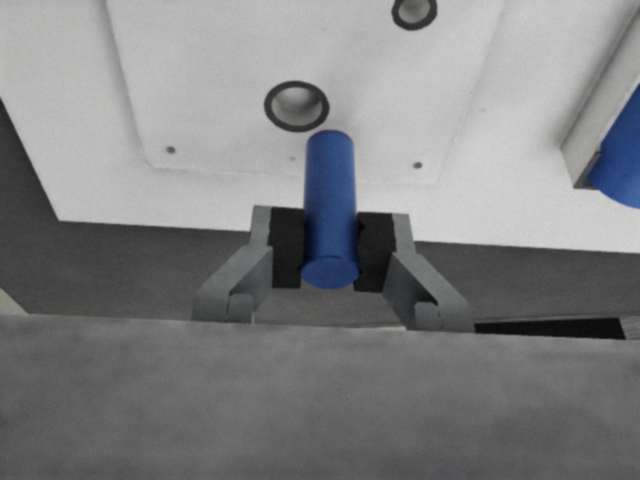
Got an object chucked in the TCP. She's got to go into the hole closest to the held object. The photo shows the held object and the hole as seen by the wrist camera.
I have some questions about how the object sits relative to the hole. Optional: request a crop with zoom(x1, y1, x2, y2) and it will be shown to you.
zoom(120, 0, 430, 310)
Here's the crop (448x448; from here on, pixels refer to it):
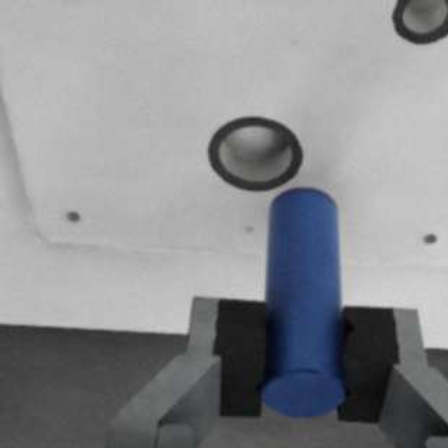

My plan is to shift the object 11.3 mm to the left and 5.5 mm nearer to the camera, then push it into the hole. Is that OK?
Yes. It's already straight, so go ahead.
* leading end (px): (303, 212)
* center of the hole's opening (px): (255, 155)
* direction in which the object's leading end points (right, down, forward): [0.01, -0.79, 0.62]

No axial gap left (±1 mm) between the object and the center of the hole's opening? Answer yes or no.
no
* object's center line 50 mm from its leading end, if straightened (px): (302, 397)
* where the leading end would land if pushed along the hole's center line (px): (303, 176)
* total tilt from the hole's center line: 1°
